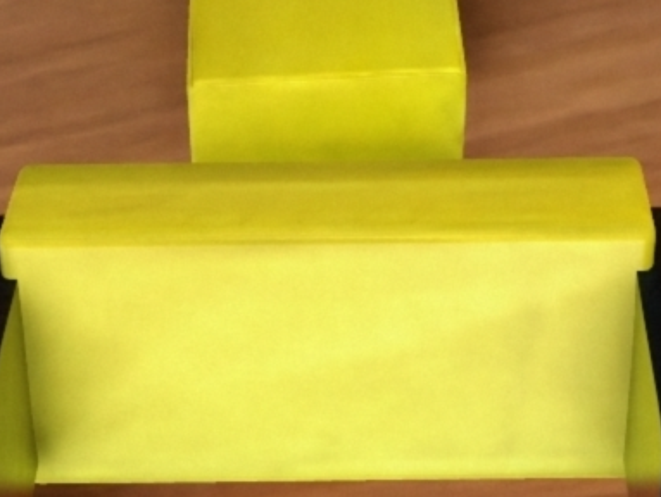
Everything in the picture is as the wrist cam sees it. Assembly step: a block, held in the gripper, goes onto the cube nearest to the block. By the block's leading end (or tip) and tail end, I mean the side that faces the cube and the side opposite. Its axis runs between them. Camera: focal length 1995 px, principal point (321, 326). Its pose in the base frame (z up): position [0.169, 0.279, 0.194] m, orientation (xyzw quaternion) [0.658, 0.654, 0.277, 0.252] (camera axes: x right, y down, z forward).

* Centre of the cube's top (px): (327, 183)
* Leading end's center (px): (331, 282)
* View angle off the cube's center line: 40°
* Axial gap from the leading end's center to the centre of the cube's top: 16 mm
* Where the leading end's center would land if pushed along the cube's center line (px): (325, 184)
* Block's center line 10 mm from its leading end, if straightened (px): (335, 352)

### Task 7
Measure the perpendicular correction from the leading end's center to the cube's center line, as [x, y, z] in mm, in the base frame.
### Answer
[-0.1, 0.1, 0.0]

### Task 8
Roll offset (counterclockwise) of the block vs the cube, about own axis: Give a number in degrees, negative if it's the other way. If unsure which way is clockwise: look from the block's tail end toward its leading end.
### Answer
-1

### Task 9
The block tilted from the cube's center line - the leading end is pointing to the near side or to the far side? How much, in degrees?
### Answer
11° to the far side

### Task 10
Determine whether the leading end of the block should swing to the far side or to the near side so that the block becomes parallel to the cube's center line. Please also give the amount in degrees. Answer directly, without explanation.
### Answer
11° to the near side

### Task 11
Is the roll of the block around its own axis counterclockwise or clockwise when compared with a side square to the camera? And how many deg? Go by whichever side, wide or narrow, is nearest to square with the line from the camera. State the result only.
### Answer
3° counterclockwise

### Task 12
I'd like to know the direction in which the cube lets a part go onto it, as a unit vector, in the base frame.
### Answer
[0.00, 0.00, -1.00]

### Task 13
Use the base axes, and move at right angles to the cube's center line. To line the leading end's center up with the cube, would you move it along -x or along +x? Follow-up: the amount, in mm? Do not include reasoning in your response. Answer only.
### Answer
0 mm
